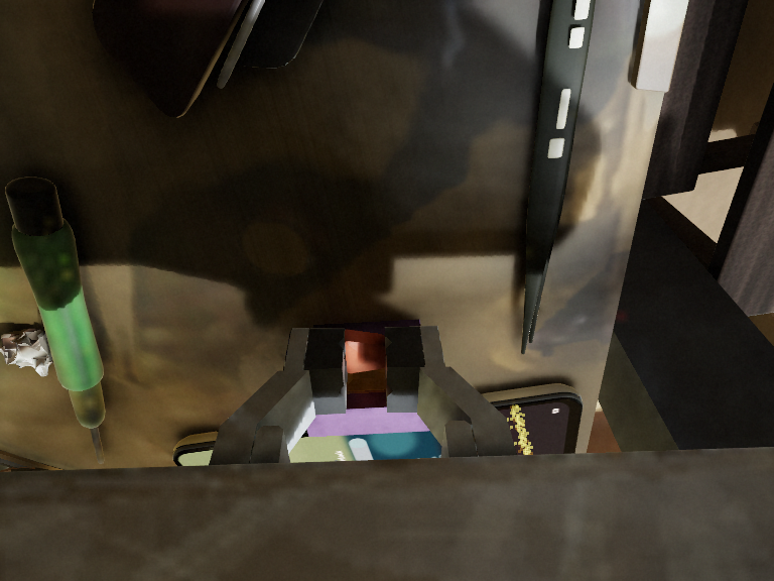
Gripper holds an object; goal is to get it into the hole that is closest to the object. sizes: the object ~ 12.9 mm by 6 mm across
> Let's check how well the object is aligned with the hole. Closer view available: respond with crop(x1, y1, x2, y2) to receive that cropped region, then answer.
crop(310, 300, 430, 420)
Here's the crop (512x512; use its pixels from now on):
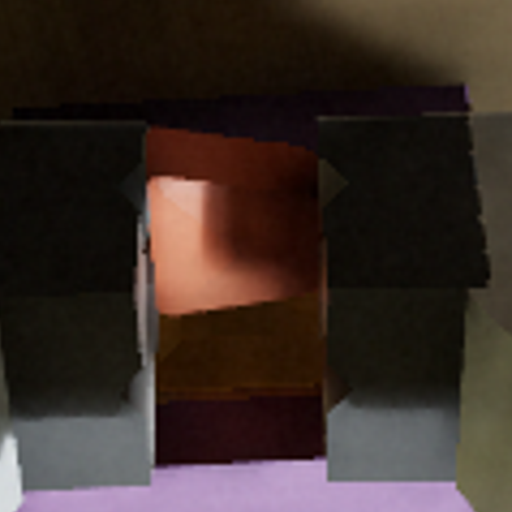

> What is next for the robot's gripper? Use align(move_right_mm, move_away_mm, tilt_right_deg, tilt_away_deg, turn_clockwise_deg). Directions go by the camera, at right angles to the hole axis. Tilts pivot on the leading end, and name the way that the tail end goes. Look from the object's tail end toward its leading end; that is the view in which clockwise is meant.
align(1.8, -1.9, 1, -1, 7)

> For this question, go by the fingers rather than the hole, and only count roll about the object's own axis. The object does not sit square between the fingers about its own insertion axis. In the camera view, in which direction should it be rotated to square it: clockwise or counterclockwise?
Clockwise
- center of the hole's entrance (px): (268, 320)
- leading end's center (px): (238, 280)
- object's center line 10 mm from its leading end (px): (225, 182)
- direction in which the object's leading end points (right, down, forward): [0.06, 0.75, 0.65]
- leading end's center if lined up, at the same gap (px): (266, 299)
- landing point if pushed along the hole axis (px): (241, 301)
